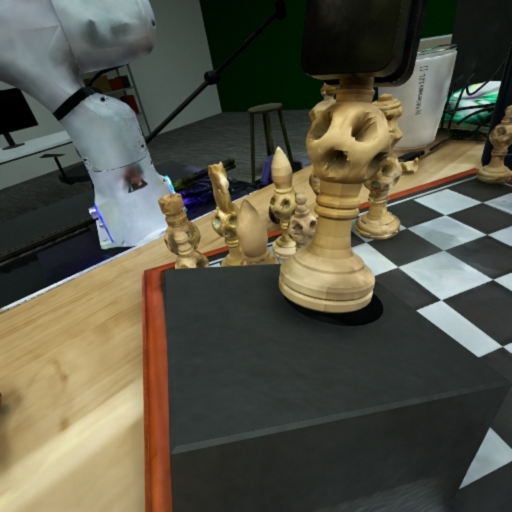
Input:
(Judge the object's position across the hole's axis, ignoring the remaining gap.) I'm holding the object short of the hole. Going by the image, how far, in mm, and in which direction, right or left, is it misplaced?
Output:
2.9 mm, left

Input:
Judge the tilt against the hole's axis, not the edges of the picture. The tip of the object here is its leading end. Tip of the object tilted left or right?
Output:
Right

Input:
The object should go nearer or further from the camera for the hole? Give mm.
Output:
Further, 9.4 mm.
